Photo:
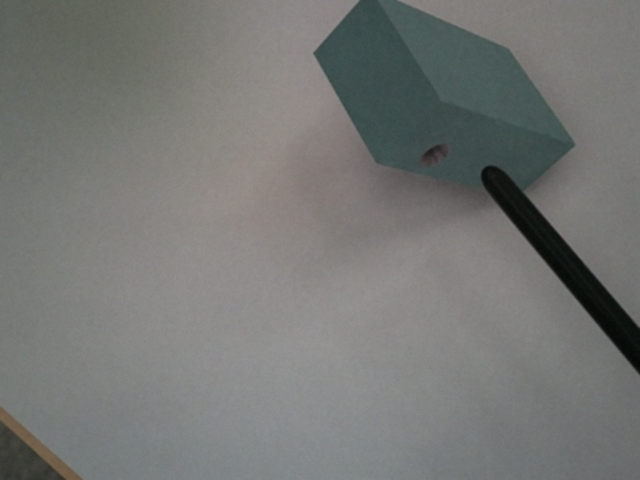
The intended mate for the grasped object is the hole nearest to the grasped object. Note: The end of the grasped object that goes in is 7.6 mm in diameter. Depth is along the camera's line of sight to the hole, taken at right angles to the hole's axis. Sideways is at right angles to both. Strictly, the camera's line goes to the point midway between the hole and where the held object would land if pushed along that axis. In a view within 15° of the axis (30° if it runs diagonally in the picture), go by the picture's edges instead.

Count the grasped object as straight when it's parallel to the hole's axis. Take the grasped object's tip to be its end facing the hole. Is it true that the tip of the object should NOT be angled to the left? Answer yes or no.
yes
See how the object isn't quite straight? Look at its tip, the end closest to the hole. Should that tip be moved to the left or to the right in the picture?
Right
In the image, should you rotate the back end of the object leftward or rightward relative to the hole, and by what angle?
Leftward, 7°
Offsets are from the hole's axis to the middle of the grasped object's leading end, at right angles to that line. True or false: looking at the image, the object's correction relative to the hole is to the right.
False
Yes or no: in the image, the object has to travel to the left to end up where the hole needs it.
Yes
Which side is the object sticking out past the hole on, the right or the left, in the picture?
right
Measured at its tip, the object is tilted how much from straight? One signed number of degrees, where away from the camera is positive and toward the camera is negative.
+2°
